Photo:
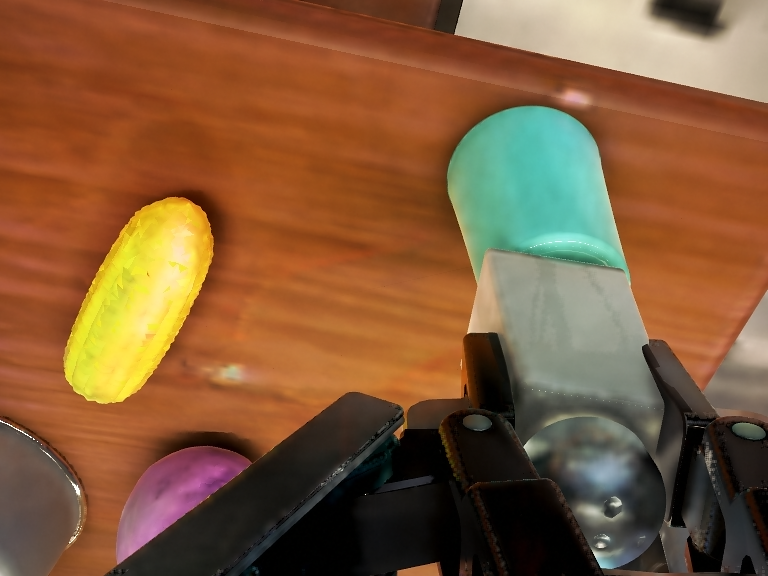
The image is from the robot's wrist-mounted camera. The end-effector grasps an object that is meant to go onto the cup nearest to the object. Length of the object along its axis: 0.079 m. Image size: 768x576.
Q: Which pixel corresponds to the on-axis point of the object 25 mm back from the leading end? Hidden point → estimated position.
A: [553, 369]

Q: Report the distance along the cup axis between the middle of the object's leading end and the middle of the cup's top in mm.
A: 7 mm

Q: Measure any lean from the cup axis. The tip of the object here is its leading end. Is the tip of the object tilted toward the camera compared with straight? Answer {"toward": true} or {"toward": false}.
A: {"toward": false}

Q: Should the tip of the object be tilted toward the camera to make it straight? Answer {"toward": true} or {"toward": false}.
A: {"toward": true}

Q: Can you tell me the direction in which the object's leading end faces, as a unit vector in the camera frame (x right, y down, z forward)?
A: [0.06, -0.42, 0.90]

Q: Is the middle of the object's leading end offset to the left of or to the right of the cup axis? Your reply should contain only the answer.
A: left

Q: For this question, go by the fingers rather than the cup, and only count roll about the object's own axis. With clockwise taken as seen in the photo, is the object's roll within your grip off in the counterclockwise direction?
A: No

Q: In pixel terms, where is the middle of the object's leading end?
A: [539, 318]

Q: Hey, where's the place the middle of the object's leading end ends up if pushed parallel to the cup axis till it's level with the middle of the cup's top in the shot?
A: [535, 302]

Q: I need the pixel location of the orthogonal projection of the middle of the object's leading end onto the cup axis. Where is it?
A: [561, 314]

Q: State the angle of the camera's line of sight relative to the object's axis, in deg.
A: 28°

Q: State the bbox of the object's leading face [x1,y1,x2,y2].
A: [459, 245, 625, 386]

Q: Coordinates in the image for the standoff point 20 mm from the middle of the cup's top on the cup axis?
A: [571, 349]

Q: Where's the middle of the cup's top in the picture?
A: [557, 299]

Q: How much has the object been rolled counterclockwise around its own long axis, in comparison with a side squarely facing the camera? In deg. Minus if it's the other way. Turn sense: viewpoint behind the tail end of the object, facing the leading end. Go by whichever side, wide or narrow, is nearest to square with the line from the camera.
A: -27

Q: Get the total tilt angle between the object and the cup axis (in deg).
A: 12°
